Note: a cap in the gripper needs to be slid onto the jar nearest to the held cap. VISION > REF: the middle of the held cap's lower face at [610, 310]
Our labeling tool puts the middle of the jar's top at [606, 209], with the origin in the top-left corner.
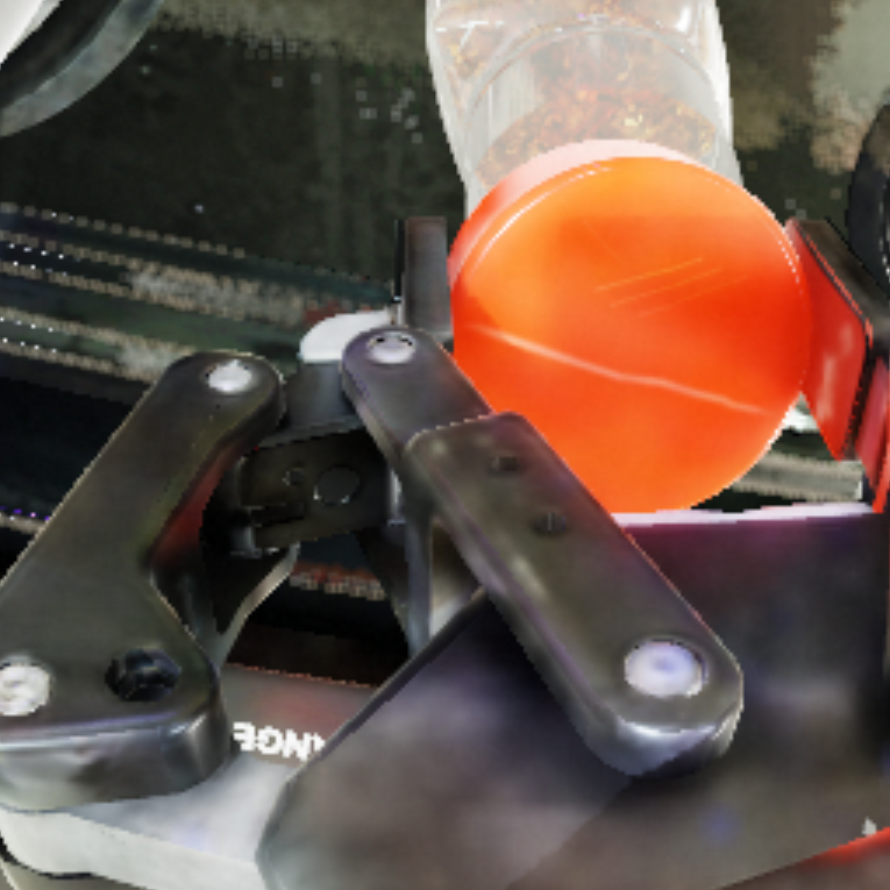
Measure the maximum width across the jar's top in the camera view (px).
278
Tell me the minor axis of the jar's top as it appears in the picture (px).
220
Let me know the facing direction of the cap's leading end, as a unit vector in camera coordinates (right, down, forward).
[0.03, -0.25, 0.97]
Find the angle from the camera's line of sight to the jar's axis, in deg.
38.0
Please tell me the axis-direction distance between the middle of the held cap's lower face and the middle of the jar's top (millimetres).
26
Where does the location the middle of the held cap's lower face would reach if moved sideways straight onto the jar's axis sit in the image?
[622, 307]
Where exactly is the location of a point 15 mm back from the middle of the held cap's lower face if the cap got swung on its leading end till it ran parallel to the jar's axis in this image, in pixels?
[620, 377]
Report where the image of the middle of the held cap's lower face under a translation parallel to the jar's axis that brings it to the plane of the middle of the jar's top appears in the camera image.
[595, 212]
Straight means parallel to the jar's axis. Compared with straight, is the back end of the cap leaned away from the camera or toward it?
Toward the camera
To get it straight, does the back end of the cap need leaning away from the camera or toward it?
Away from the camera
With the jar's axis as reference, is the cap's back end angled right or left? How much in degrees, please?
7.5° right
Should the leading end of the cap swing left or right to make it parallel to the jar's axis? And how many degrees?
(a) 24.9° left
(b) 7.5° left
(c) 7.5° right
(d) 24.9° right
c
